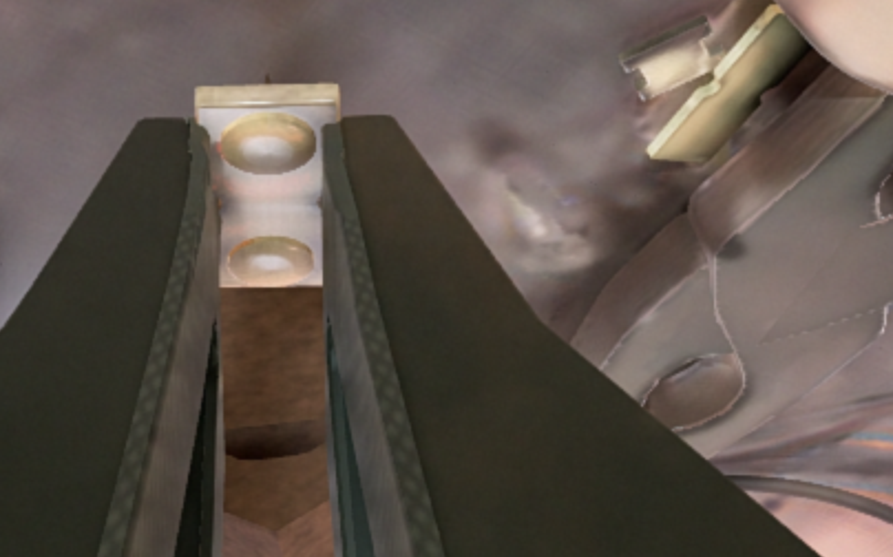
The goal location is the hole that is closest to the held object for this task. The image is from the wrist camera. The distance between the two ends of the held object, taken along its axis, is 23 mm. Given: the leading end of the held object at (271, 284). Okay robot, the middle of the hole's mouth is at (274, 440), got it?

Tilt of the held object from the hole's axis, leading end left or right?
left

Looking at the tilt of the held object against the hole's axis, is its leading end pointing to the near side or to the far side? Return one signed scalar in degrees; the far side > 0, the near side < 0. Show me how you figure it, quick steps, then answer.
Leading end at (271, 284)
20 mm back along its center line: (268, 130)
If it were straight, that would be at (222, 92)
The difference has a component of 41.5 px to the near side
At about 9.31 px/mm, that's 41.5 / 9.31 = 4.5 mm
Its back end leans asin(4.5 / 20) = 13° that way, so its leading end points to the far side
=> 13

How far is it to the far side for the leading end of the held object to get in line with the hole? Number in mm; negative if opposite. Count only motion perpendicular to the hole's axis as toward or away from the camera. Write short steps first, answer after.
Leading end at (271, 284), hole at (274, 440)
Gap along the axis ≈ 24.9 mm
Pushed straight in, it lands at (319, 470)
Its miss has a component of 40.2 px to the near side
Scale that way ≈ 8.81 px/mm
Offset = 40.2 / 8.81 = 4.6 mm
=> 4.6

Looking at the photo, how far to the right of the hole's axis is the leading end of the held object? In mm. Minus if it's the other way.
3.2
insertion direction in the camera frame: [0.19, 0.69, 0.70]
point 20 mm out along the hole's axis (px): (233, 295)
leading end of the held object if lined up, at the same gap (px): (222, 255)
